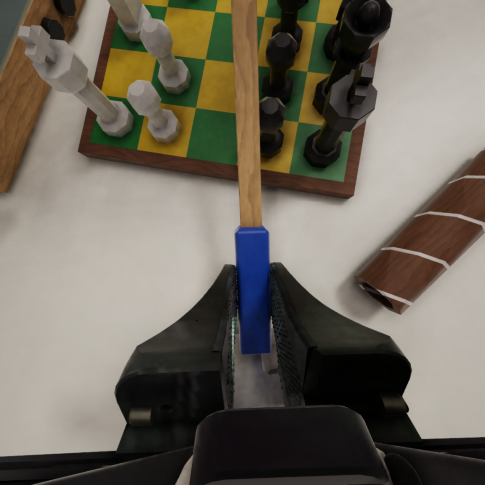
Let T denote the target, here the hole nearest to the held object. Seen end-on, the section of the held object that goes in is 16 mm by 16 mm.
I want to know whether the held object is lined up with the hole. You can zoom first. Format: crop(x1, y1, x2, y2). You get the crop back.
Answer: crop(180, 190, 370, 380)
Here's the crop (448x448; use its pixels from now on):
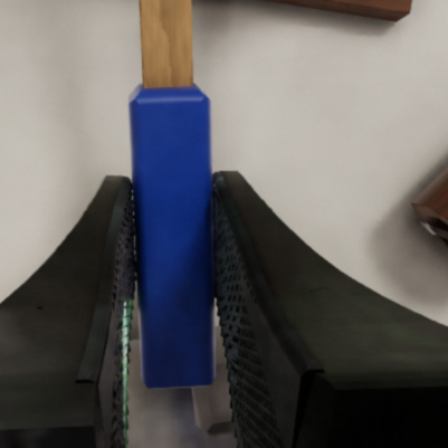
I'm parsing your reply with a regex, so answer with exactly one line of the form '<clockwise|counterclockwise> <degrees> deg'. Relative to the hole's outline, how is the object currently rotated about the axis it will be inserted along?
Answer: counterclockwise 2 deg
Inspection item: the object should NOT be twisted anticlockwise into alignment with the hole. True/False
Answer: True
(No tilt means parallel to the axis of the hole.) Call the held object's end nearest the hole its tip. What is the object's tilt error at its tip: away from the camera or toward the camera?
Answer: The tip is off by 12° toward the camera.
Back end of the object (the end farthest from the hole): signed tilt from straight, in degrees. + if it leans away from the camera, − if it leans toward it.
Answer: 12°
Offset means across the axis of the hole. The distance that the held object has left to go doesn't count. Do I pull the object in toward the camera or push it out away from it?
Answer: Pull it in toward the camera, 6 mm.
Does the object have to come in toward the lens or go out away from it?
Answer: in
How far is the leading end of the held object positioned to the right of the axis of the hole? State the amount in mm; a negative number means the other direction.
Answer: -11
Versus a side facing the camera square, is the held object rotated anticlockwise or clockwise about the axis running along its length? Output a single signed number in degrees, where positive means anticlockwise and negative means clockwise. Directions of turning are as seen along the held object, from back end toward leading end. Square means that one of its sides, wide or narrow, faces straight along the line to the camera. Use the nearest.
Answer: +3
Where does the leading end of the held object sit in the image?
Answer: (177, 371)
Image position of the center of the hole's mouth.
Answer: (232, 394)
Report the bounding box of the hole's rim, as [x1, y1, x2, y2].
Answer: [189, 356, 281, 437]
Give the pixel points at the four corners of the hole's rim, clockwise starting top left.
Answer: (189, 368), (263, 356), (281, 424), (197, 437)
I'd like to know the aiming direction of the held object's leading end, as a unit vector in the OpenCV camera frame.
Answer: [0.04, 0.98, 0.21]
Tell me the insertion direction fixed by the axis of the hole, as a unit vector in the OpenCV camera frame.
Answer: [0.19, 0.89, 0.41]
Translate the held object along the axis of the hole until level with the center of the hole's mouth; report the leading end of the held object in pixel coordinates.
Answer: (179, 381)
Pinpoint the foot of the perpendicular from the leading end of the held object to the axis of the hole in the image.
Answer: (230, 383)
